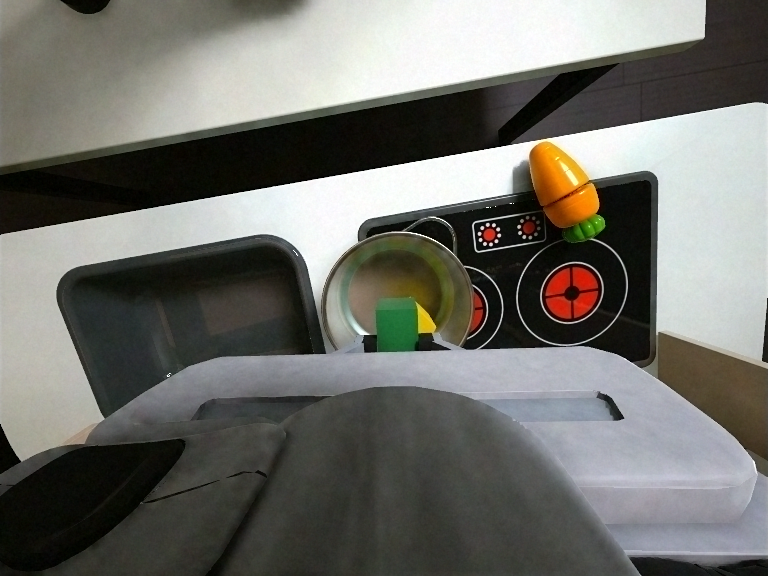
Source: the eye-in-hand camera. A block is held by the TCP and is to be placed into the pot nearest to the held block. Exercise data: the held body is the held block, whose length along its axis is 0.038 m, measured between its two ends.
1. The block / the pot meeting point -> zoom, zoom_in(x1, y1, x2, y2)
zoom_in(280, 160, 590, 470)
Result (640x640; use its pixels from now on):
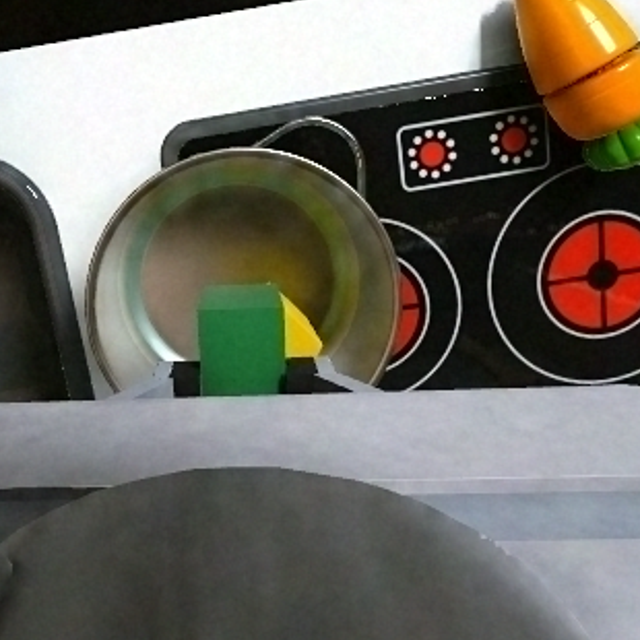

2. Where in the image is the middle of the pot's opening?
[244, 310]

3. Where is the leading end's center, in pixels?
[242, 334]

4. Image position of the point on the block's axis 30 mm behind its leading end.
[242, 360]

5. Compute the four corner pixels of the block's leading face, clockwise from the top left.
[205, 286], [276, 283], [279, 381], [210, 383]

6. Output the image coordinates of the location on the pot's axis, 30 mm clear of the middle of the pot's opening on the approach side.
[249, 334]

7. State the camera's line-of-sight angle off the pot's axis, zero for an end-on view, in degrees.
15 degrees

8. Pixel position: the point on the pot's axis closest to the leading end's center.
[245, 314]

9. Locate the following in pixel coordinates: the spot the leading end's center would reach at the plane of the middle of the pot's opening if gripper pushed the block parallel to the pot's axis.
[241, 328]

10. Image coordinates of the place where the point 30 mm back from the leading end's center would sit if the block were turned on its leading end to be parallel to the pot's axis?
[248, 362]

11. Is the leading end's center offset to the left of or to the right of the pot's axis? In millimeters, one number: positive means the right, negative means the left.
-2.4

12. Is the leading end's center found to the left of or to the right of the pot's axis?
left

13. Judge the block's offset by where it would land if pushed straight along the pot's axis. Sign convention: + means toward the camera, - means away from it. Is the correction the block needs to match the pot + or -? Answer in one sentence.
The correction is +.

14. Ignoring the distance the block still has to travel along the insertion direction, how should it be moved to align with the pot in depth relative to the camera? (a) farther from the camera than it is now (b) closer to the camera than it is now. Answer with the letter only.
b
